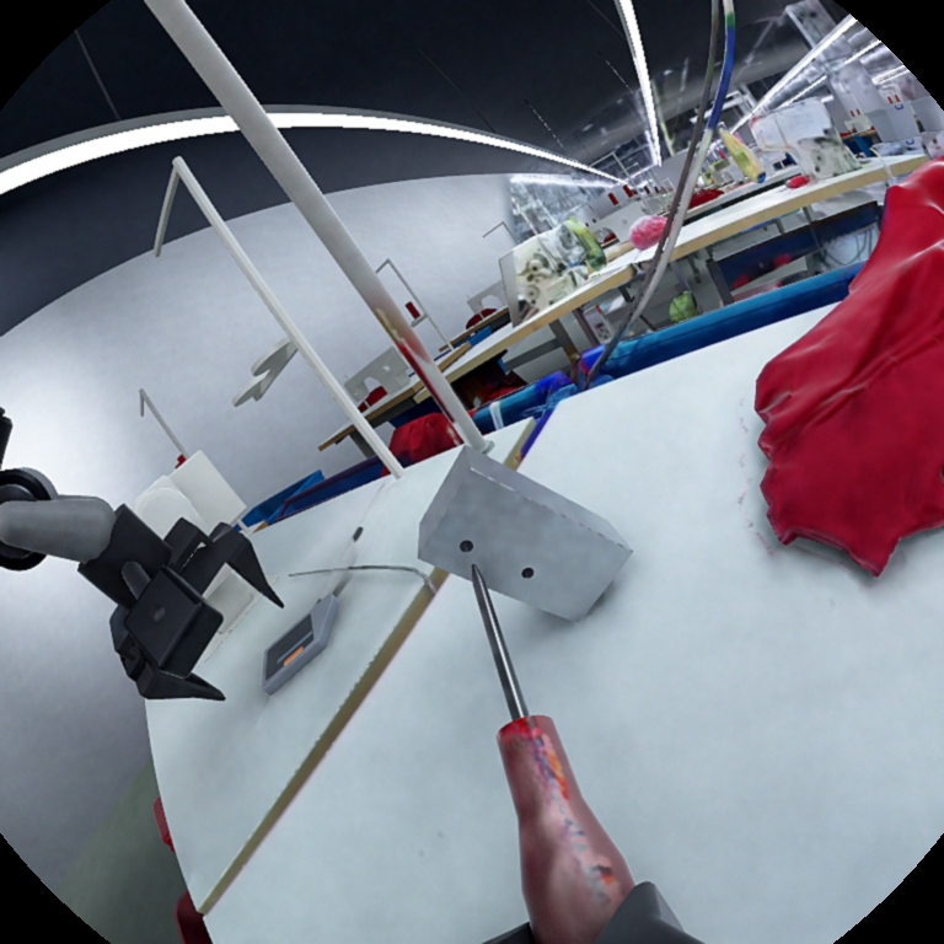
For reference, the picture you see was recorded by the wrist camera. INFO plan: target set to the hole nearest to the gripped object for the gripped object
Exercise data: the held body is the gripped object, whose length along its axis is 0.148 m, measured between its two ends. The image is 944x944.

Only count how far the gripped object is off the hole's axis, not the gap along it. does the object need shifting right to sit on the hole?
no
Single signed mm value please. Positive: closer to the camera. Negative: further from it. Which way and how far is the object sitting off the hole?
-8.0
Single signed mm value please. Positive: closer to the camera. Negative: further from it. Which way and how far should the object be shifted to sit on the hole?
8.0
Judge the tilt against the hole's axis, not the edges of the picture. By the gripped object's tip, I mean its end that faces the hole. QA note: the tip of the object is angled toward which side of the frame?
Left
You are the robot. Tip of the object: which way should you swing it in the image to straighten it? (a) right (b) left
a
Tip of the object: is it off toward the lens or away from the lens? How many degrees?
Toward the lens, 3.5°
